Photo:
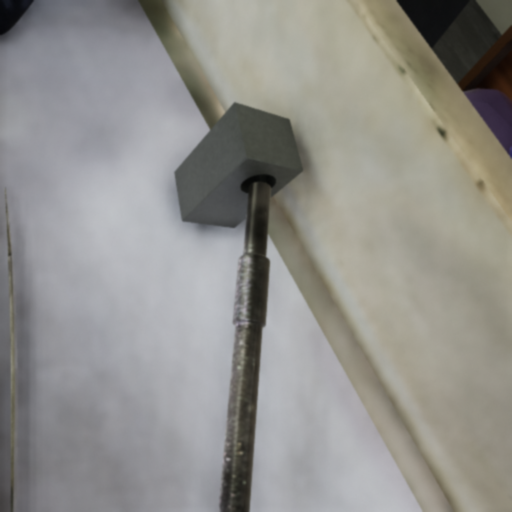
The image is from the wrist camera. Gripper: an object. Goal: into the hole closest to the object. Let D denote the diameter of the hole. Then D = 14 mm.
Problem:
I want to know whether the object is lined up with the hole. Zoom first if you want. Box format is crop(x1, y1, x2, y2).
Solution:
crop(190, 150, 320, 280)
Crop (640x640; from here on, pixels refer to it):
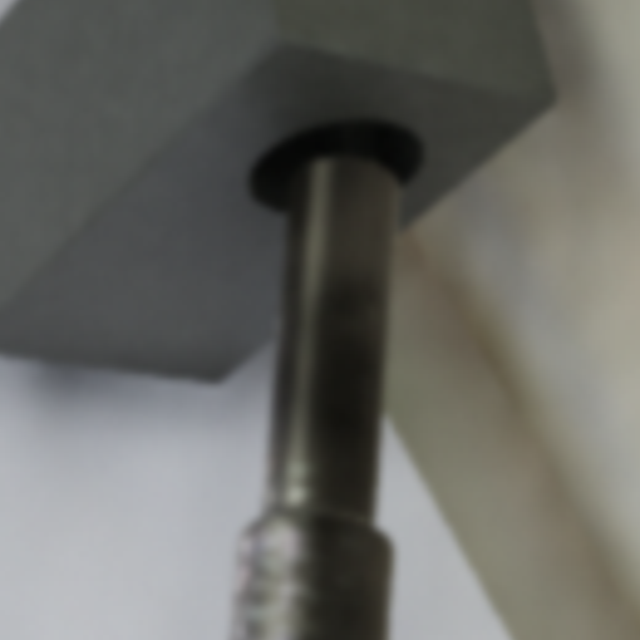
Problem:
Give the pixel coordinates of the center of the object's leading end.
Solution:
[345, 183]
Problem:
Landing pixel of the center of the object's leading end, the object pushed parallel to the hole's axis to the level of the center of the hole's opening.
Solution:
[338, 150]
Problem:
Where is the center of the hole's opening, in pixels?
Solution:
[336, 169]
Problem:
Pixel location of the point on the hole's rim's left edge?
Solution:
[248, 189]
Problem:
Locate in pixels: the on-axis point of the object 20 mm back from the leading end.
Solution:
[326, 418]
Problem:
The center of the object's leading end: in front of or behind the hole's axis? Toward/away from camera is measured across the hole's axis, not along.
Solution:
In front
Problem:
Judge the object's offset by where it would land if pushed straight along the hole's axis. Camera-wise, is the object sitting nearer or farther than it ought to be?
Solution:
nearer
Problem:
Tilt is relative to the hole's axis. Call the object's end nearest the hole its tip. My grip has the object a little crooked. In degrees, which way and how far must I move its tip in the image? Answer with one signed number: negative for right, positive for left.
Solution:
15°
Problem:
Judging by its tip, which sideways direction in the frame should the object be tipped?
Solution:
Left
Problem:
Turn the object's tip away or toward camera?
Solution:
toward
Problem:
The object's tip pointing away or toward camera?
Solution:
away
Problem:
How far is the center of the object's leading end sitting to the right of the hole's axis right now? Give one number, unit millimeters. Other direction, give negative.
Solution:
0
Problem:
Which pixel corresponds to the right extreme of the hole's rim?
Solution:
[424, 148]
